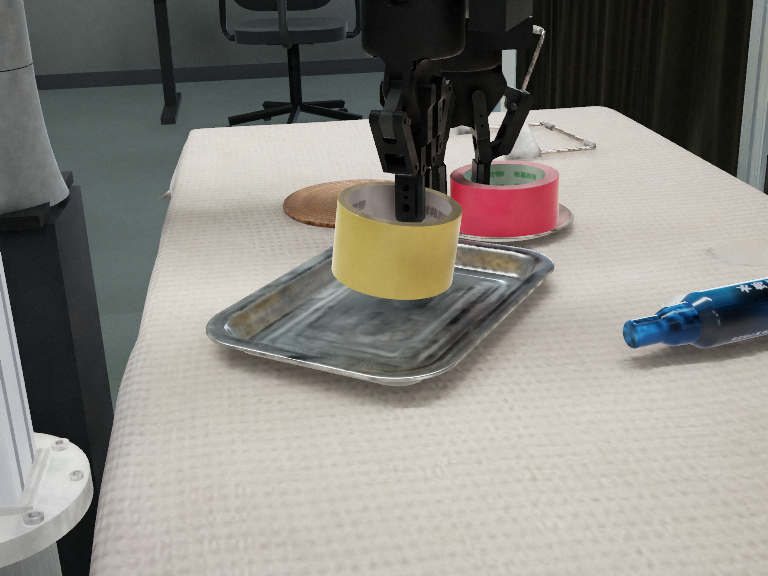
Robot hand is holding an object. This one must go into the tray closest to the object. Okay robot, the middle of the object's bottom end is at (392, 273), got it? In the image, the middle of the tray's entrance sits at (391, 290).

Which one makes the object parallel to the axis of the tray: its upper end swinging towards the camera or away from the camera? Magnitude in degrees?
3 degrees away
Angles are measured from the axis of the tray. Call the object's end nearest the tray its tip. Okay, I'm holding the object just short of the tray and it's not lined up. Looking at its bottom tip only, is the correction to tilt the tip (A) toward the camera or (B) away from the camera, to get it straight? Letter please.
A
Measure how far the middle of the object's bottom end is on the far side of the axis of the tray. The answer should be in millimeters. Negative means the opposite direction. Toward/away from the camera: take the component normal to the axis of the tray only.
3.0
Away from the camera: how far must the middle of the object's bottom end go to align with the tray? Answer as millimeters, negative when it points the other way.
-3.0
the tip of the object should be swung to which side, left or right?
right
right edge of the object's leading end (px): (452, 278)
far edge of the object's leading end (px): (391, 249)
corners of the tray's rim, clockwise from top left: (206, 330), (372, 230), (548, 256), (417, 376)
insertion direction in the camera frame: [0.03, 0.93, 0.37]
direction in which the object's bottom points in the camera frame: [-0.10, 0.90, 0.42]
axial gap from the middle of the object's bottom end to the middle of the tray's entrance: 13.0 mm
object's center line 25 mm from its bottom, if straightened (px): (391, 241)
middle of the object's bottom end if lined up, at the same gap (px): (390, 274)
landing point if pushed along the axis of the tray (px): (392, 289)
